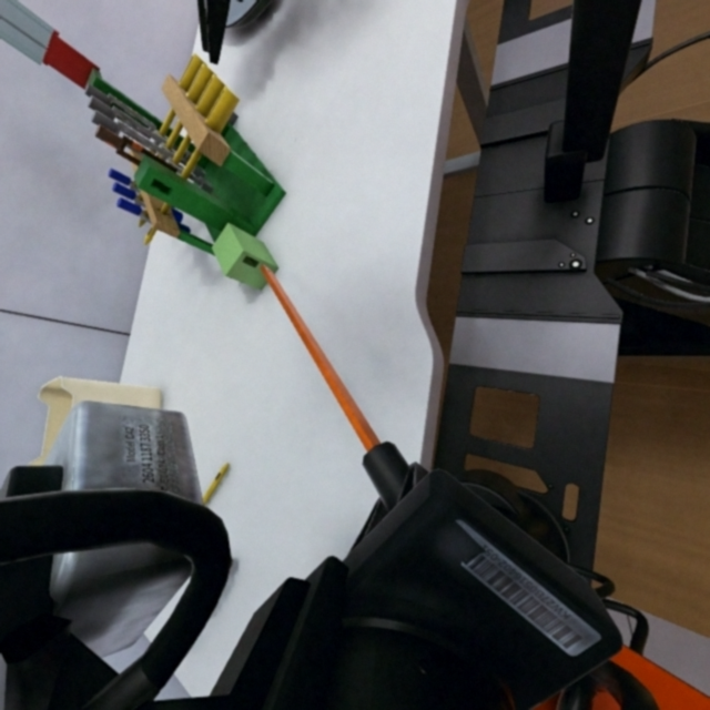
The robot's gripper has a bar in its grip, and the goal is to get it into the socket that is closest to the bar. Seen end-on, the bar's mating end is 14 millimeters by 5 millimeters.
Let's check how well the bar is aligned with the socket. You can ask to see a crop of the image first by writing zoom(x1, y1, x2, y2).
zoom(200, 210, 320, 330)
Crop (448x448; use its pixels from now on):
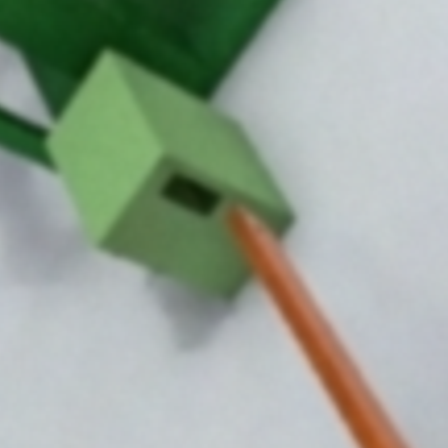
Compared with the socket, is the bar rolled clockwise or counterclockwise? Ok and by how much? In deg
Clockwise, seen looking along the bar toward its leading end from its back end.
8° clockwise
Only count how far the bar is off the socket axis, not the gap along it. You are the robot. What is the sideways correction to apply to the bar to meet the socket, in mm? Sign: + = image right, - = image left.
-10 mm
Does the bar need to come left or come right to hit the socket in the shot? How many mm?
Left, 10 mm
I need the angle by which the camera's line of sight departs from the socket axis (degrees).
39
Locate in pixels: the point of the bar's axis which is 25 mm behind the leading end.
x=260, y=244
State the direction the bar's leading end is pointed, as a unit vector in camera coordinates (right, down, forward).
[-0.44, -0.60, 0.67]
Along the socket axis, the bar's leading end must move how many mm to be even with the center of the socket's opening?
15 mm
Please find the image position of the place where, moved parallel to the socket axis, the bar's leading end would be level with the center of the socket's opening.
x=221, y=178
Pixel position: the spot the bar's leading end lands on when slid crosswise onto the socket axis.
x=207, y=225
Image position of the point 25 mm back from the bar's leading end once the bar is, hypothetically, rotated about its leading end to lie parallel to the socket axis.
x=268, y=260
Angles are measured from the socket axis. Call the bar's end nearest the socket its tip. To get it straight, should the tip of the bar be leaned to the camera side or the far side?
Lean it 14° to the camera side.
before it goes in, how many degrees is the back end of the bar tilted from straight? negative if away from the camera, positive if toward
+14°
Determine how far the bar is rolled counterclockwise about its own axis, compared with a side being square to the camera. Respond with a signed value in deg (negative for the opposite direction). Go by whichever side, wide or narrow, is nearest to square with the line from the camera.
21
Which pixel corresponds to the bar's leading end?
x=238, y=208
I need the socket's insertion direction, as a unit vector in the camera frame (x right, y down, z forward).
[-0.48, -0.73, 0.48]
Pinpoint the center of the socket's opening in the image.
x=191, y=195
